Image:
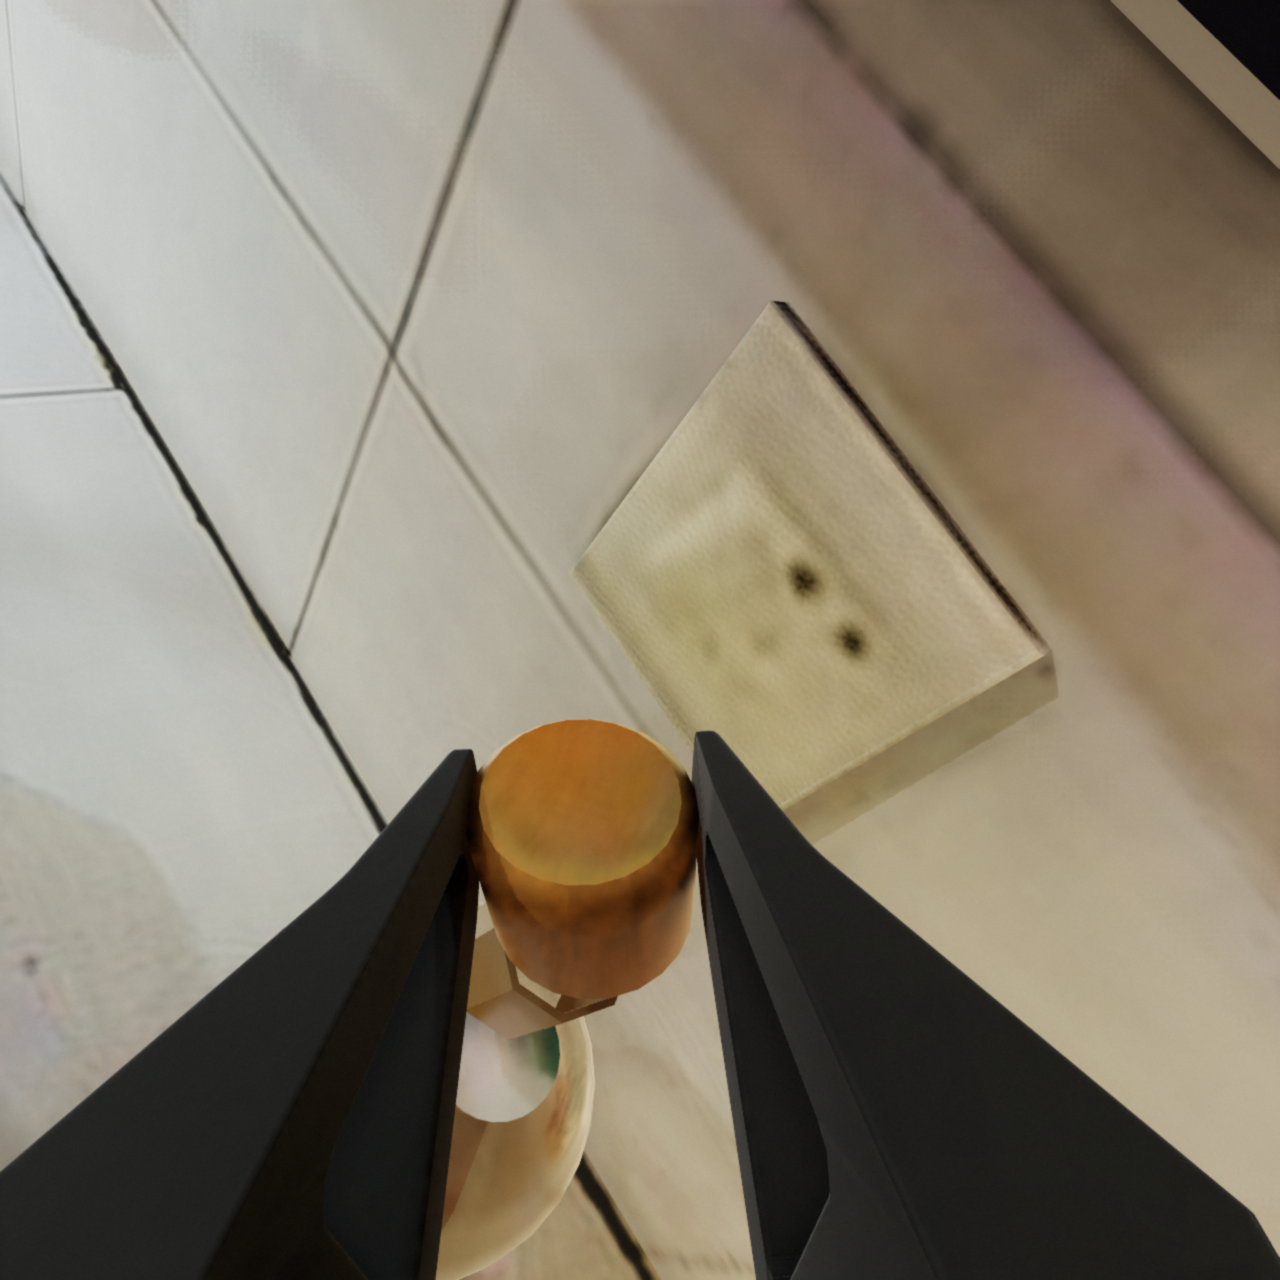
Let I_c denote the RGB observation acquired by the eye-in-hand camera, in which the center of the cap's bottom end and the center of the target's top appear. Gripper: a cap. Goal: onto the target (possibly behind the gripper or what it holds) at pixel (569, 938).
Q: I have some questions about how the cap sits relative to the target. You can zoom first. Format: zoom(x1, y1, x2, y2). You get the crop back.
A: zoom(340, 660, 820, 1140)
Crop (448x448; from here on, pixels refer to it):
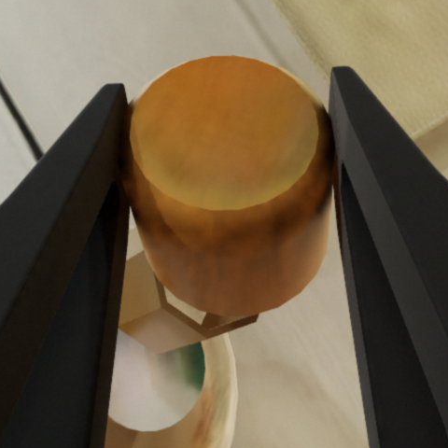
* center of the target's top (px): (214, 259)
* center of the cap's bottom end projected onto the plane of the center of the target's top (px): (191, 245)
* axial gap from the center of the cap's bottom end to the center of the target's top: 19.6 mm
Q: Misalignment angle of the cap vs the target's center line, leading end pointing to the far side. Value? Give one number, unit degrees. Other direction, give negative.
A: +18
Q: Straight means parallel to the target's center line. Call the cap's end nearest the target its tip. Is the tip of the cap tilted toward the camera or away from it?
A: away
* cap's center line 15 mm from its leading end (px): (235, 174)
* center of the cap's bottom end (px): (236, 220)
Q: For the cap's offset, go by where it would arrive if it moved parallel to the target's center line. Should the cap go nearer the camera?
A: No
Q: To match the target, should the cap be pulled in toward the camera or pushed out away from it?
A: Pushed out
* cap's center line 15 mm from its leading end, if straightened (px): (278, 197)
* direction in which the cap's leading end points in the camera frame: [-0.04, 0.75, 0.67]
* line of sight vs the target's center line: 28°
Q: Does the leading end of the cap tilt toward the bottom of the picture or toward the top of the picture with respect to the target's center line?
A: down
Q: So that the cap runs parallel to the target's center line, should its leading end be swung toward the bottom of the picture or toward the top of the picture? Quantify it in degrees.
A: 25° up
